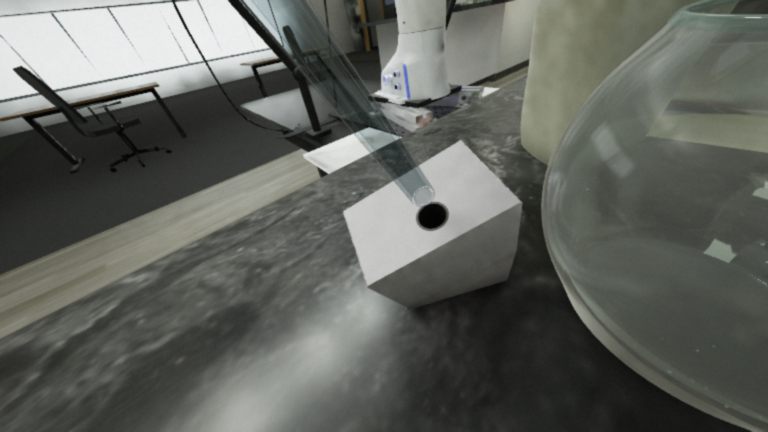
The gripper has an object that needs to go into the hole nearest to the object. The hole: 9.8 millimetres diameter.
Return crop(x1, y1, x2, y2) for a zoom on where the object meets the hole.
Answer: crop(340, 160, 470, 290)
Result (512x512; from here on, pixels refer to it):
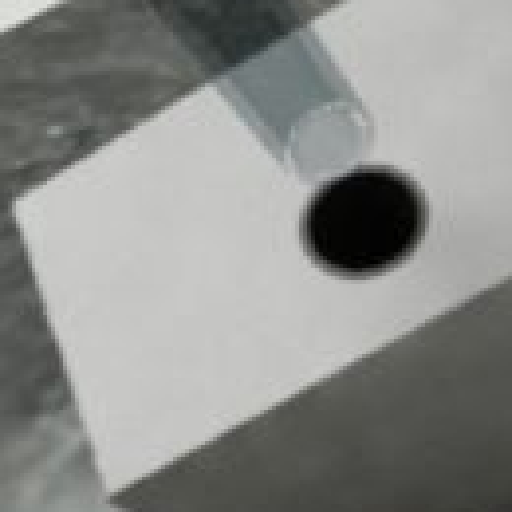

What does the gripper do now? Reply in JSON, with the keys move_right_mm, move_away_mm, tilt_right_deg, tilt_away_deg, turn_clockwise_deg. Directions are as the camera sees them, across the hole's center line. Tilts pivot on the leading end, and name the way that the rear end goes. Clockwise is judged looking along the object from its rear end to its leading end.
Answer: {"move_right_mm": -0.3, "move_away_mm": 0.0, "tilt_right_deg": 6, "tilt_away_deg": -2, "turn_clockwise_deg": 0}

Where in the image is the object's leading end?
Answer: [328, 144]

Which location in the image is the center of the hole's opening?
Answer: [362, 220]

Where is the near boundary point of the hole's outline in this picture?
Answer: [384, 264]

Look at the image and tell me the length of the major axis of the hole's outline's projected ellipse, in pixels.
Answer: 114 px

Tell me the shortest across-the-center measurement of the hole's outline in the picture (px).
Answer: 95 px

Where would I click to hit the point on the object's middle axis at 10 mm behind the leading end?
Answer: [275, 73]

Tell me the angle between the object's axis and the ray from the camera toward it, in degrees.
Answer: 38 deg

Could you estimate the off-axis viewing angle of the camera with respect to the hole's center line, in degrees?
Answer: 31 deg

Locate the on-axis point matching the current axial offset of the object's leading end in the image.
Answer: [324, 146]

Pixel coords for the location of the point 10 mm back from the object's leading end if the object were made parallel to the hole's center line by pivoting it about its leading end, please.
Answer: [290, 67]

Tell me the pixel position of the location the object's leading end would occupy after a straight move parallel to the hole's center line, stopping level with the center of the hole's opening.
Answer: [365, 218]
